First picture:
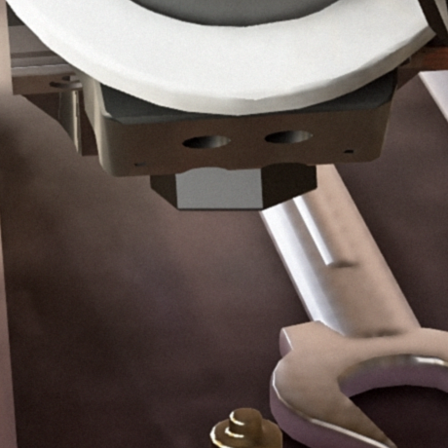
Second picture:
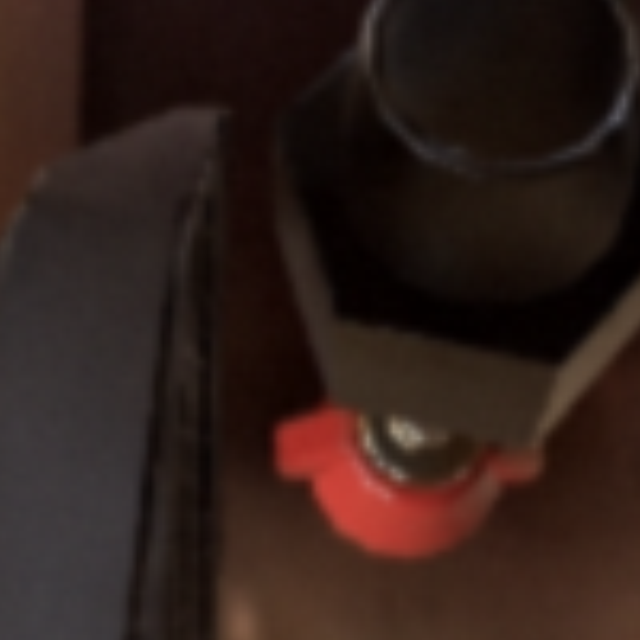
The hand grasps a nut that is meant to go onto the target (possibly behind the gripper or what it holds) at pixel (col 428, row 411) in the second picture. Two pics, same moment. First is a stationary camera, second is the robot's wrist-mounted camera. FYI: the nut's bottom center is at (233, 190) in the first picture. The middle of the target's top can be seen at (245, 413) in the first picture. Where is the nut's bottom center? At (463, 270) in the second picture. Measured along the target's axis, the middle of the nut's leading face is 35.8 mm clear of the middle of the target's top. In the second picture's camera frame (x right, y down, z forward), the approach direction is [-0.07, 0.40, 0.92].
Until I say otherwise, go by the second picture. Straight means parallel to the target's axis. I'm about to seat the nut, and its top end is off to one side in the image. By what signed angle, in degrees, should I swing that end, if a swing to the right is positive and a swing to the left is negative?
2°
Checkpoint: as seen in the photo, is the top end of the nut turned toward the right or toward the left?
left
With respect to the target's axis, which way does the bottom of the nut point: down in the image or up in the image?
down
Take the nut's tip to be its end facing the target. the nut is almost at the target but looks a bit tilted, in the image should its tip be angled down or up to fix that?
its tip should be angled up.
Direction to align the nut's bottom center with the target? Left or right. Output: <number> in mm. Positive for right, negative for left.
1
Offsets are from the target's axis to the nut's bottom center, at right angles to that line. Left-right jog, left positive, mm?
-1 mm
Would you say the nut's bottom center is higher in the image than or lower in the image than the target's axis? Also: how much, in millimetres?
higher, 2 mm
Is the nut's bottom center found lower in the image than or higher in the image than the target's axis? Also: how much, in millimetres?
higher, 2 mm
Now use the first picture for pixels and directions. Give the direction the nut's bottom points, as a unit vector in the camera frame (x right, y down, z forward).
[0.07, 0.96, 0.28]
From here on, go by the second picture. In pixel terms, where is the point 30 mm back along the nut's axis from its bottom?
(507, 47)
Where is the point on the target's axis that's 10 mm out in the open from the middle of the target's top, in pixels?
(440, 387)
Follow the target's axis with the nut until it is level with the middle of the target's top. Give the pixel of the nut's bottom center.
(413, 381)
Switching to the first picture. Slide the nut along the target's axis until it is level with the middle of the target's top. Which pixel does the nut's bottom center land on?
(237, 406)
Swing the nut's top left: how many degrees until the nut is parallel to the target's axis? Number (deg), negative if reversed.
-2
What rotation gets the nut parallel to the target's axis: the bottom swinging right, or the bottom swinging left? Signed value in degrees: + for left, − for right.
2
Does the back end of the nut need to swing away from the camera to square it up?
No
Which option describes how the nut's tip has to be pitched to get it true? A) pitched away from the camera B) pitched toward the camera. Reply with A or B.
A
